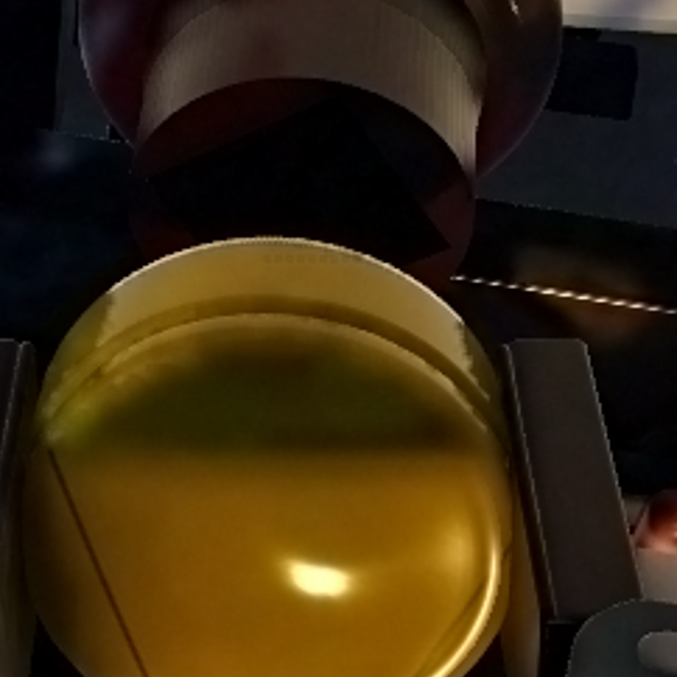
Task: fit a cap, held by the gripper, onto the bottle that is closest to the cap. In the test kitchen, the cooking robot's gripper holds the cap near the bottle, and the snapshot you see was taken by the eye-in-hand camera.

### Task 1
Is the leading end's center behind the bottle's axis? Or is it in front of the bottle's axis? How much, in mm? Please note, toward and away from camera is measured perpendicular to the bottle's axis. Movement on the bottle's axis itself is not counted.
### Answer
1 mm in front
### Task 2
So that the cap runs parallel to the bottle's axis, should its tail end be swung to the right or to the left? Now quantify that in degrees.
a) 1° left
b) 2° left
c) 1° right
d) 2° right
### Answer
b
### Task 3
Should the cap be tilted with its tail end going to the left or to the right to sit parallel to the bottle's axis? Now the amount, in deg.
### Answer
2° left
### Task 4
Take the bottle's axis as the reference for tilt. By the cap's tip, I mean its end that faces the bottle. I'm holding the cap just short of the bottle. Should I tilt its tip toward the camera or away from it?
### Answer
Toward the camera.
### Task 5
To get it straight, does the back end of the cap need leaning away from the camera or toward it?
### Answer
Away from the camera
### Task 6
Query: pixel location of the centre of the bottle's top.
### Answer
(298,212)
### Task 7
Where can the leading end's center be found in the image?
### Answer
(269,447)
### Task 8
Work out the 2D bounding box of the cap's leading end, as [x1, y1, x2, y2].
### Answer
[36, 237, 509, 639]
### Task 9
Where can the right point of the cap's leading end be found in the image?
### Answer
(507,469)
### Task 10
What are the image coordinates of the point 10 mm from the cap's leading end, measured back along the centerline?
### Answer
(267,513)
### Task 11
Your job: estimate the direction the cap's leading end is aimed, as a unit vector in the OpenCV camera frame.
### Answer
[0.10, -0.46, 0.88]
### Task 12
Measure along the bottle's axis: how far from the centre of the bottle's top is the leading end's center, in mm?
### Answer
31 mm
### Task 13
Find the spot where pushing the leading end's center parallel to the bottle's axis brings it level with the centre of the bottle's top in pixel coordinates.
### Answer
(294,207)
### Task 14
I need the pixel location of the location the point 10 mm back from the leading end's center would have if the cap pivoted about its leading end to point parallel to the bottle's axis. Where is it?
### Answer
(259,538)
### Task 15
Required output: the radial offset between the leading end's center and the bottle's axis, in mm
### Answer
1
